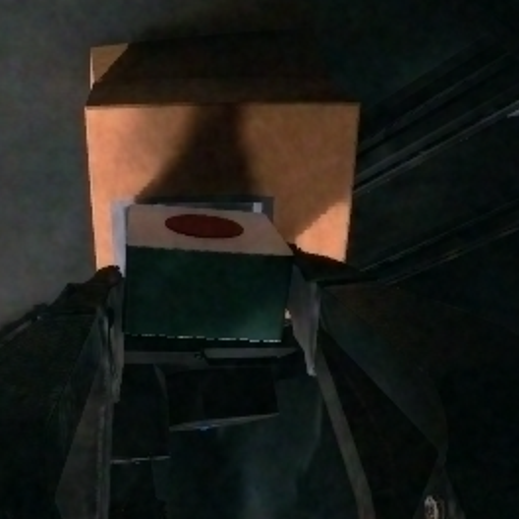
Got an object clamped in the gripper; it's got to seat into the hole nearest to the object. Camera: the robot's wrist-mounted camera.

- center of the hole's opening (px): (193, 240)
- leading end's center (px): (194, 244)
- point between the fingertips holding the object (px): (199, 265)
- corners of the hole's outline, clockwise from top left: (122, 205), (262, 200), (258, 273), (126, 278)
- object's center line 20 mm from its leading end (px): (200, 270)
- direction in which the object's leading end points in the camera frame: [-0.04, -0.31, 0.95]
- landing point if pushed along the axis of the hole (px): (193, 240)

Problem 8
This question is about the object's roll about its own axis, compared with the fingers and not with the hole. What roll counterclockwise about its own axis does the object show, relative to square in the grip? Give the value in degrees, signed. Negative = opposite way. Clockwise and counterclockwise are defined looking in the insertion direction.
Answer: -9

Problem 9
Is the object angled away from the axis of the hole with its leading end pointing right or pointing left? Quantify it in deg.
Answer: 1° left

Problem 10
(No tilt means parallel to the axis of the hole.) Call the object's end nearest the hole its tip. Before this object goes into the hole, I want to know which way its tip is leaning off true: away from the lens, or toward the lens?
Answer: Away from the lens

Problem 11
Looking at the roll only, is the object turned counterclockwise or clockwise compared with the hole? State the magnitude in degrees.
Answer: 6° clockwise
